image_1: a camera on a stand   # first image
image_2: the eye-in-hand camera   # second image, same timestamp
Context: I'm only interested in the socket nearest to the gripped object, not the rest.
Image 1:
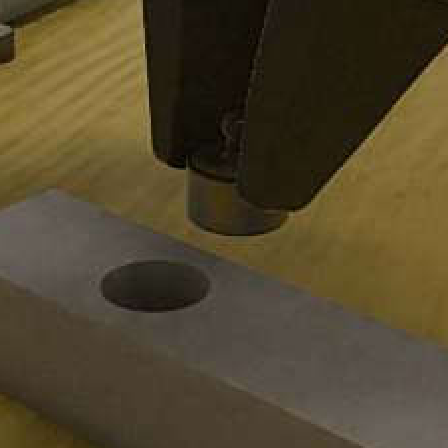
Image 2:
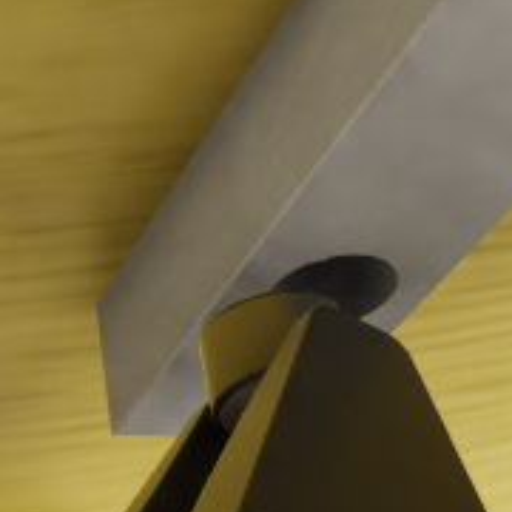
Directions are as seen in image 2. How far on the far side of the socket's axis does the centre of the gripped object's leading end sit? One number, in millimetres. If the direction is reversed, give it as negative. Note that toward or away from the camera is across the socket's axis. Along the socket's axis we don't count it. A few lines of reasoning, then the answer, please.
Image 2: leading end at (269, 326), socket at (332, 293)
Image 1: leading end at (238, 214), socket at (155, 285)
Let g be the gap along the axis, d the offset away from image 2's camera, and s the offset to the right in image 2
s ≈ -7.2 mm
In image 2 it looks 1.6 mm out along the axis: 0.87 g + 0.5 d + 0.02 s = 1.6
In image 1 it looks 11.6 mm across the axis (right is positive): -0.99 d - 0.16 s = 11.6
Solving: g = 8.1 mm, d = -10.6 mm
Final answer: -10.6

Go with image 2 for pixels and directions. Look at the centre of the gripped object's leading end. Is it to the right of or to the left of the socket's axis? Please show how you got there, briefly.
Leading end at (269, 326), socket at (332, 293)
Gap along the axis ≈ 8.1 mm
Pushed straight in, it lands at (255, 260)
Its miss has a component of 66.9 px left
Scale that way ≈ 9.25 px/mm
Offset = 66.9 / 9.25 = 7.2 mm
Final answer: left
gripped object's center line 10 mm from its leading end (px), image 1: (240, 149)
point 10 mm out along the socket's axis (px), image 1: (155, 219)
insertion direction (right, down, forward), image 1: [-0.03, 0.93, 0.38]
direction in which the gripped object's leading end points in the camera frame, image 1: [-0.03, 0.92, 0.39]
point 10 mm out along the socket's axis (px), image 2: (352, 372)
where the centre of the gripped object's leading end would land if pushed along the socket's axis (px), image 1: (237, 266)

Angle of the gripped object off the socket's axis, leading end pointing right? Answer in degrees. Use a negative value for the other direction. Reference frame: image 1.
0

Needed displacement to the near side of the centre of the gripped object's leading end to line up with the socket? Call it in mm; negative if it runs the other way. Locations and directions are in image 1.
+5.8

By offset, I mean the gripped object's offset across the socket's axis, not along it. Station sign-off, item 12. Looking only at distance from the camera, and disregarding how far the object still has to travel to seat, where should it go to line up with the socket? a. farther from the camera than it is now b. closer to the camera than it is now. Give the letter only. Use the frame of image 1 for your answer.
b
